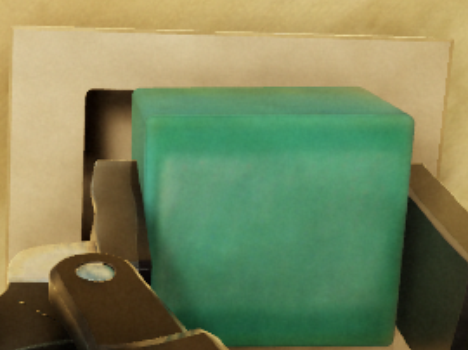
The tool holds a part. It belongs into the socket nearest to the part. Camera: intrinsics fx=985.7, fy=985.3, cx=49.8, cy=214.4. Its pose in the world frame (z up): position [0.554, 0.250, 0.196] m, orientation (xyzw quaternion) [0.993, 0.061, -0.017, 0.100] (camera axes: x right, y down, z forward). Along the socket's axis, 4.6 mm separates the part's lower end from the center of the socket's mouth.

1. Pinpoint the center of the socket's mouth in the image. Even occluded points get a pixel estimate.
[196, 200]
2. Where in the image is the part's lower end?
[242, 190]
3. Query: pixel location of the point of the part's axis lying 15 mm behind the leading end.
[260, 214]
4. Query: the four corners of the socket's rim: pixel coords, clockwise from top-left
[85, 88], [320, 95], [303, 308], [78, 299]
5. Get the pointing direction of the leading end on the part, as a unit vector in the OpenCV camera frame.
[-0.01, -0.28, 0.96]
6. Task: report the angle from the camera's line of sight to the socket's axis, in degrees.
11.9
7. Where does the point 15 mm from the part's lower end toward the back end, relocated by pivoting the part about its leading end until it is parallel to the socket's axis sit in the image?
[255, 206]
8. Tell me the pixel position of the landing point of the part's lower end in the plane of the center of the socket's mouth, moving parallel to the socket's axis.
[238, 186]
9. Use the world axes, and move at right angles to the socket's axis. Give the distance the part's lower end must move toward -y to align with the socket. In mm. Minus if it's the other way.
3.5
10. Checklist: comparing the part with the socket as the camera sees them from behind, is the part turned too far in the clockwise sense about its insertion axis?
No
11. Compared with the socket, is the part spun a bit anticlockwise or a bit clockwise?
anticlockwise
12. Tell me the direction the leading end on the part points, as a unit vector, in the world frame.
[-0.06, 0.08, -0.99]
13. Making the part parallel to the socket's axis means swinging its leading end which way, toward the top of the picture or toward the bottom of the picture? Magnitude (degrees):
5.1° down
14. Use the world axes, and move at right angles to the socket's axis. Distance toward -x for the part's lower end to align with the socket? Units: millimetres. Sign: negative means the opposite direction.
7.2
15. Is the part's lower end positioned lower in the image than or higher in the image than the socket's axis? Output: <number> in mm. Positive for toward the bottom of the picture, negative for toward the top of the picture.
-2.7
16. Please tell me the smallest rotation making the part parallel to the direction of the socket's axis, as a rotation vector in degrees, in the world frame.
[-5, -4, 0]
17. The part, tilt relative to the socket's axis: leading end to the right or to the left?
Left
